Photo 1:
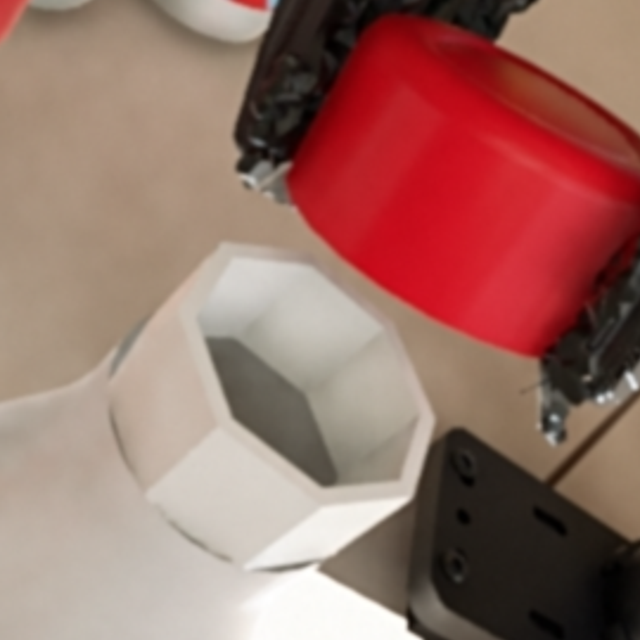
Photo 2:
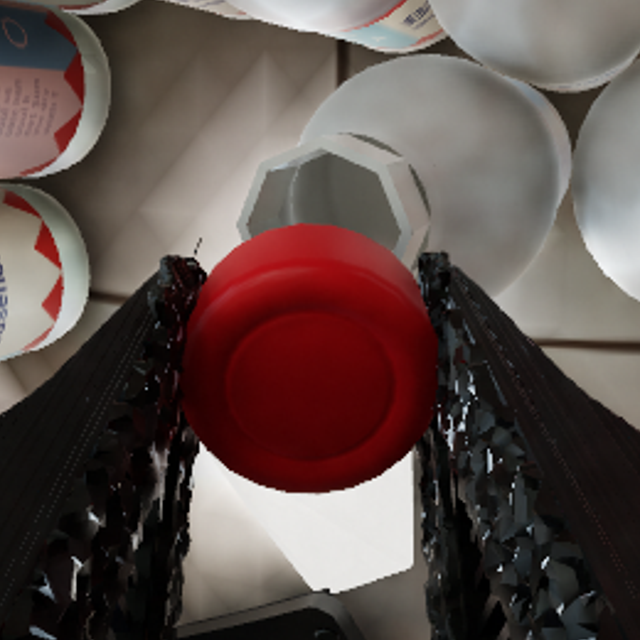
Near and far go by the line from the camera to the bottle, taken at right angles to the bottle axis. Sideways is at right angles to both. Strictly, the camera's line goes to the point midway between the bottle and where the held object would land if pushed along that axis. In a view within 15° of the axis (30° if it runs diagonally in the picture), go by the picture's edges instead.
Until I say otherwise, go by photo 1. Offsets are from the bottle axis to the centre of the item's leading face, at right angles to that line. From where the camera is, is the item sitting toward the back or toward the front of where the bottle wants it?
back
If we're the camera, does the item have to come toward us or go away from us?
toward us
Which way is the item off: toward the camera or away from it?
Away from the camera, 12.5 mm.
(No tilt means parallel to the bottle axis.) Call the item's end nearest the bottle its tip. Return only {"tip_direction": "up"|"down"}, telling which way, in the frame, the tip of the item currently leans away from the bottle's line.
{"tip_direction": "down"}
